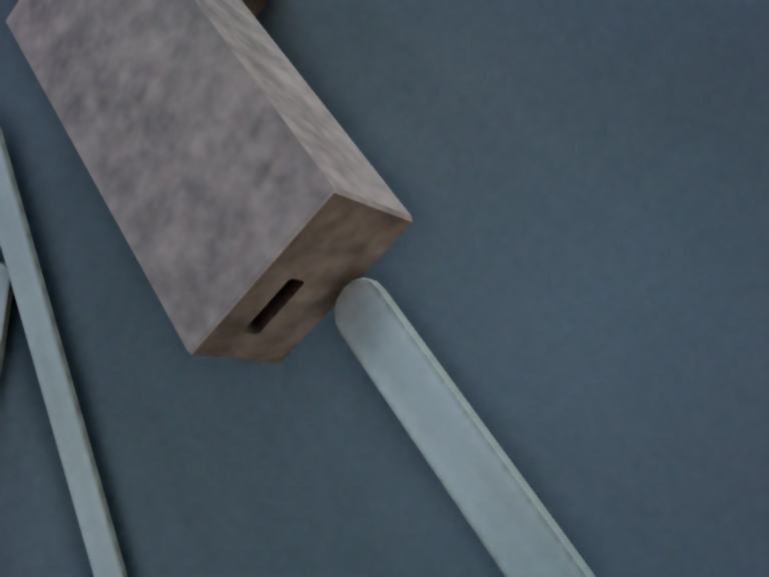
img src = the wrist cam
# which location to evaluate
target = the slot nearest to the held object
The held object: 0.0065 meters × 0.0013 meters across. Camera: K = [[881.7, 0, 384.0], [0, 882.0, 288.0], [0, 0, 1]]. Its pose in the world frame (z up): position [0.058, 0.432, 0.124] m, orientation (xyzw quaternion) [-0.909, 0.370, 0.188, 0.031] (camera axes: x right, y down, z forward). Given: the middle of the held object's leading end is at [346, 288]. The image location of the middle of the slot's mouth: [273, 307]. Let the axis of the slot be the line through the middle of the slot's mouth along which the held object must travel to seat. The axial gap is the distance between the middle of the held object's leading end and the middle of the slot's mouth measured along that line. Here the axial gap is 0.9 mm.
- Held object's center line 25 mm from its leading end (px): [496, 501]
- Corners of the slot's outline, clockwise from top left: [290, 278], [305, 281], [257, 334], [241, 332]
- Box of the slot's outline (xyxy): [241, 278, 305, 334]
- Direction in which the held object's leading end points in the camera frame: [-0.53, -0.72, 0.45]
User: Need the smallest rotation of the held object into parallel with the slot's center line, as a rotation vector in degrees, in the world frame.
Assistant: [-1, 0, 0]
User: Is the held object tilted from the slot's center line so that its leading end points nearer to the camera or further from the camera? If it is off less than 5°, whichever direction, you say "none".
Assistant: none
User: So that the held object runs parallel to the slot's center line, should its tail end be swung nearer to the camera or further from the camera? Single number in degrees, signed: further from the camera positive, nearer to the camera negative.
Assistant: -1
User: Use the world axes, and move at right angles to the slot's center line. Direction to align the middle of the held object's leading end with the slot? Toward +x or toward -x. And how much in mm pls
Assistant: -x, 4.7 mm
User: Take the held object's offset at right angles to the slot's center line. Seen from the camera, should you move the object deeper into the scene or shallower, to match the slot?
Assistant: Shallower
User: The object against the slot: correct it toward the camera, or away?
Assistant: toward the camera
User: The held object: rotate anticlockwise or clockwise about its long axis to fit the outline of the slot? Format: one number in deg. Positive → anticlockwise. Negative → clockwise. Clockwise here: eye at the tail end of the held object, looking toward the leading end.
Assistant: -8
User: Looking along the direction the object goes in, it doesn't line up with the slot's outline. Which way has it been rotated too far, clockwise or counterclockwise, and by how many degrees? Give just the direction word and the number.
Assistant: counterclockwise 8
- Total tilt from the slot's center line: 1°
